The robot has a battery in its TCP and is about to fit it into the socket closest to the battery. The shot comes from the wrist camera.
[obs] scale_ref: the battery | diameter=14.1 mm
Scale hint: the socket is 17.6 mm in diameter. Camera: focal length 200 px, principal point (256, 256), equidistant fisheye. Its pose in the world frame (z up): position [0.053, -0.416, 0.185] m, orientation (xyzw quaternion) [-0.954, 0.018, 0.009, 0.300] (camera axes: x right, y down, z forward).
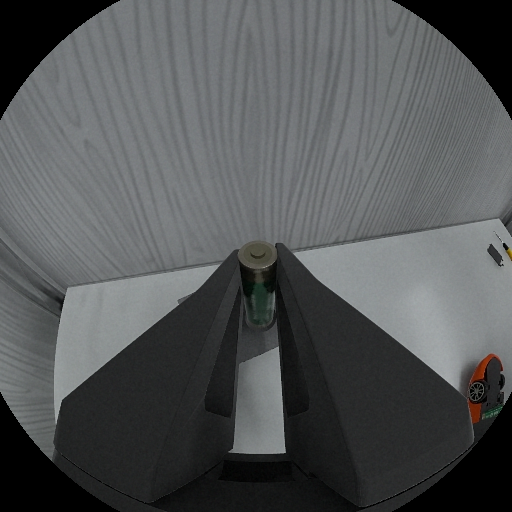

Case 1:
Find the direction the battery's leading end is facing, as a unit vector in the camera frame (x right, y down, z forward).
[0.03, 0.69, 0.72]
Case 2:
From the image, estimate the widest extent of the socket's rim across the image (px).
31 px
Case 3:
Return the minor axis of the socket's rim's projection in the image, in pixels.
30 px
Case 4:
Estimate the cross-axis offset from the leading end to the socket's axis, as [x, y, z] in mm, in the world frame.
[0.4, -0.1, 0.0]
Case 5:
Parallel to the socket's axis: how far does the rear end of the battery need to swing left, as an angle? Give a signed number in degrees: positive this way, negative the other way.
-0.9
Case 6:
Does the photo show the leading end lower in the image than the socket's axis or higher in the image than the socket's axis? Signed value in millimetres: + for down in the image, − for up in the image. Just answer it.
-0.1
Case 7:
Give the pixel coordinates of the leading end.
(260, 316)
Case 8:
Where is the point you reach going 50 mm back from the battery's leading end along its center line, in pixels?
(257, 251)
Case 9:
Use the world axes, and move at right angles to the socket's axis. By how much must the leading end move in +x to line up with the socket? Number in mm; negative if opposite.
0.4
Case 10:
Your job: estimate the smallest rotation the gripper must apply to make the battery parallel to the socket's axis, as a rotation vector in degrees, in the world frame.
[28, 0, 0]
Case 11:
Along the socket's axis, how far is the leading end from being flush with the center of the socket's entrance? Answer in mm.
Can't tell exactly from nearly end-on: about 2 to 14 mm. A look from the side would help.
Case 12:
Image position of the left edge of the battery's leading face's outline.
(246, 317)
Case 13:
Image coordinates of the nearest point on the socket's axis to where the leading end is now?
(260, 317)
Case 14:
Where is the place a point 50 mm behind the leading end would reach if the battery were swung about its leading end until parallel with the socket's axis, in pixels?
(260, 322)
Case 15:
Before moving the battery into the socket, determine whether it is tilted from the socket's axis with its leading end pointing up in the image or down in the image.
Down
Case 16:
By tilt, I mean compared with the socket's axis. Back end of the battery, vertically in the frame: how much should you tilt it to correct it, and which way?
28.3°, down
